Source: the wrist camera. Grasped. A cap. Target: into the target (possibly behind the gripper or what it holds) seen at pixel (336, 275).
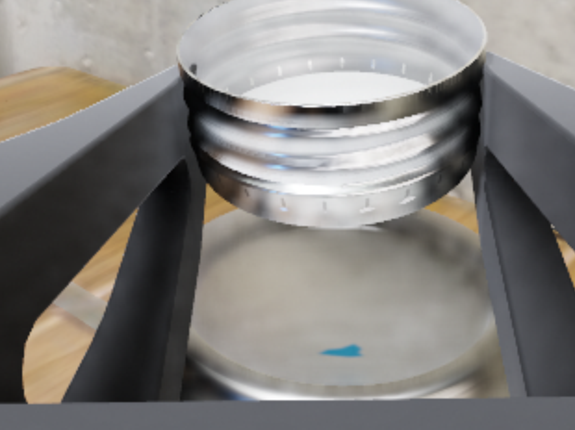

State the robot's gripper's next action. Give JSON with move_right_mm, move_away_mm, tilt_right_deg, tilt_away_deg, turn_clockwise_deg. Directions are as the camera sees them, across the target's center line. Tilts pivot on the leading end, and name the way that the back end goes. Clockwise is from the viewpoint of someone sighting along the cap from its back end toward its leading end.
{"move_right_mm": 0.3, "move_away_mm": -0.4, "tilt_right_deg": 3, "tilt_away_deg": 7, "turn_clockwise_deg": 0}
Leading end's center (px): (335, 147)
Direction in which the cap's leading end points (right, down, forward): [0.07, 0.89, 0.45]
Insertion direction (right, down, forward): [0.00, 0.94, 0.34]
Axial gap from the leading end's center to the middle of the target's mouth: 19.8 mm
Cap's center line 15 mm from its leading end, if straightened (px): (337, 41)
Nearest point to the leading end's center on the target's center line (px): (338, 149)
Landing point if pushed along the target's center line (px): (334, 273)
